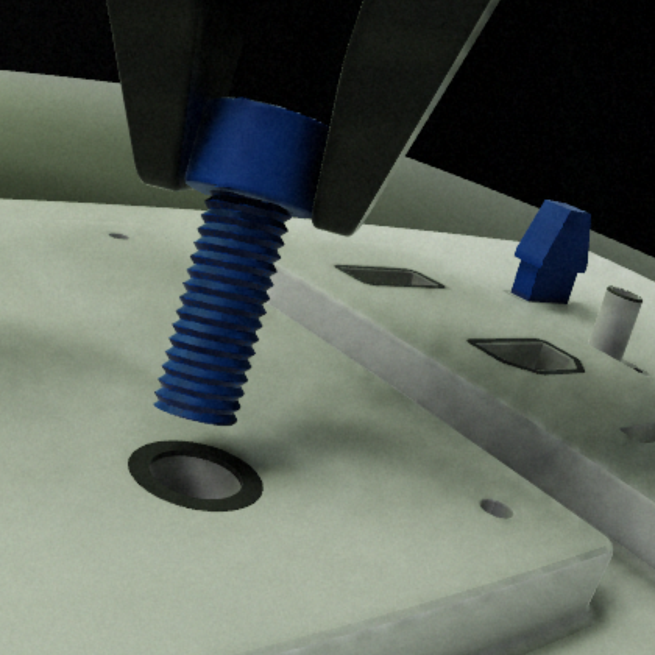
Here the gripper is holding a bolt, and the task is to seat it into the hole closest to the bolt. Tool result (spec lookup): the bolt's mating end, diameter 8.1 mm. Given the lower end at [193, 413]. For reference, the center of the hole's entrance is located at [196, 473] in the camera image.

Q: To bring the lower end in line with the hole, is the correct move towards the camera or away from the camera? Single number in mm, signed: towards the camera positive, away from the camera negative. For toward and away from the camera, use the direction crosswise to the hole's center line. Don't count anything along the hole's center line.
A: 2.4
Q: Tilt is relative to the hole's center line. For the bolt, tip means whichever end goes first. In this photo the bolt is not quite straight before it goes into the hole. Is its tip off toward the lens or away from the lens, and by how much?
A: Toward the lens, 16°
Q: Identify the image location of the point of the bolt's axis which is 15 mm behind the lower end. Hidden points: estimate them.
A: [235, 256]
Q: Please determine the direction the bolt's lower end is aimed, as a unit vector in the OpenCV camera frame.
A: [-0.25, 0.96, 0.13]
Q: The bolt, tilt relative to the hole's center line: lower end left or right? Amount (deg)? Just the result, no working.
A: 2° left
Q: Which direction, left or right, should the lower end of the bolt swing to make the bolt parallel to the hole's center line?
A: right
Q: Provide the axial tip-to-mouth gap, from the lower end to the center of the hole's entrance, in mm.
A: 4.8
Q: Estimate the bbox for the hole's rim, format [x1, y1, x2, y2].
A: [149, 450, 242, 499]
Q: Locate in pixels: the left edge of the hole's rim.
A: [149, 463]
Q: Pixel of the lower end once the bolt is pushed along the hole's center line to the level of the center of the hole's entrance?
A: [184, 458]
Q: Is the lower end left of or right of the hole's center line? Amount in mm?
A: 1.4 mm left
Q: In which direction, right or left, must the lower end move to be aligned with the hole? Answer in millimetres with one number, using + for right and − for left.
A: 1.4
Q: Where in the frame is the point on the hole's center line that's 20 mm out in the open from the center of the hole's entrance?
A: [243, 268]
